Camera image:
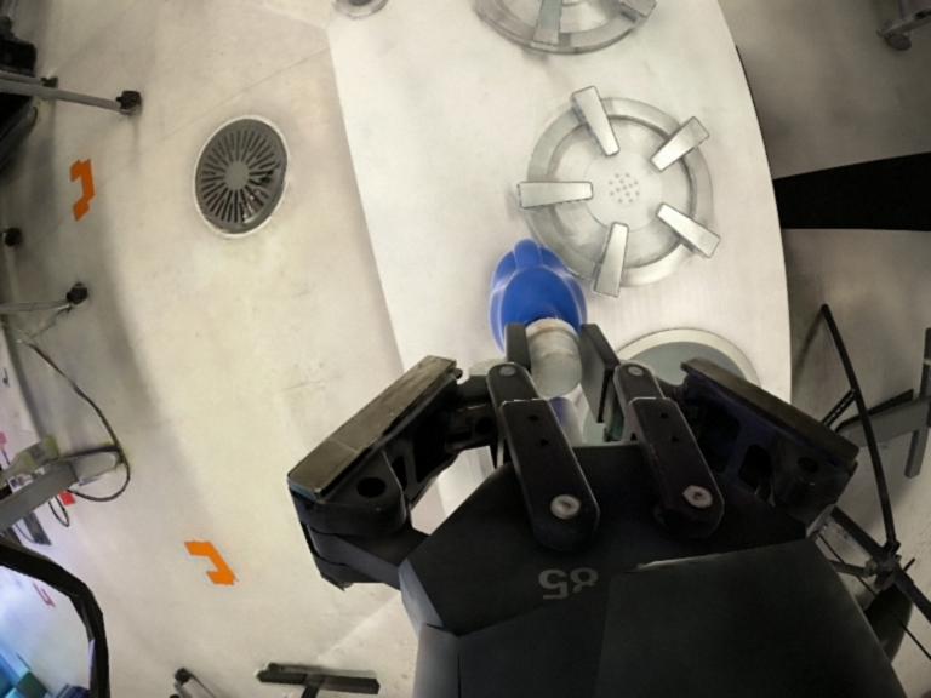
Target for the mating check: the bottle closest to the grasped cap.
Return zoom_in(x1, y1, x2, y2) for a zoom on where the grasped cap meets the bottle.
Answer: zoom_in(500, 260, 630, 390)
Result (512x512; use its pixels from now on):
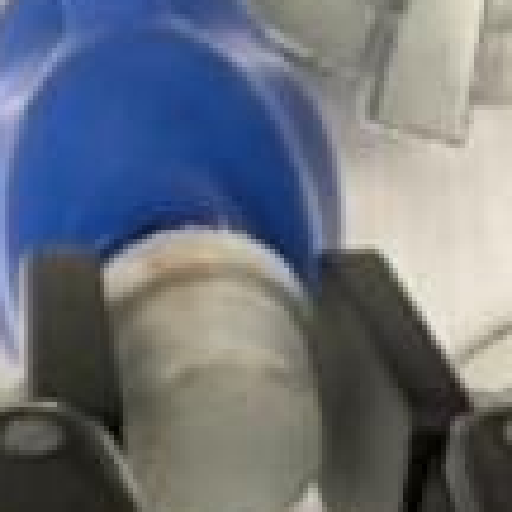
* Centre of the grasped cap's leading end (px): (191, 337)
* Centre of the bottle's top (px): (174, 294)
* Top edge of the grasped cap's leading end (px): (200, 224)
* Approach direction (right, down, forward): [0.11, -0.24, 0.97]
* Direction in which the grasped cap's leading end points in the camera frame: [0.04, -0.45, 0.89]
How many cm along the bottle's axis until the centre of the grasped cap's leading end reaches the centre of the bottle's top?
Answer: Can't tell exactly when looking along the axis: roughly 0.30 to 2.40 cm. A look from the side would help.
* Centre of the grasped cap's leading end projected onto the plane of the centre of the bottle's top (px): (179, 297)
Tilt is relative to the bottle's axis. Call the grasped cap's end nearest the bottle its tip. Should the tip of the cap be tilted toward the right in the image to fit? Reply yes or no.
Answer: yes
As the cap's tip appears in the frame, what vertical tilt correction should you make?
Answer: Tip tilted down
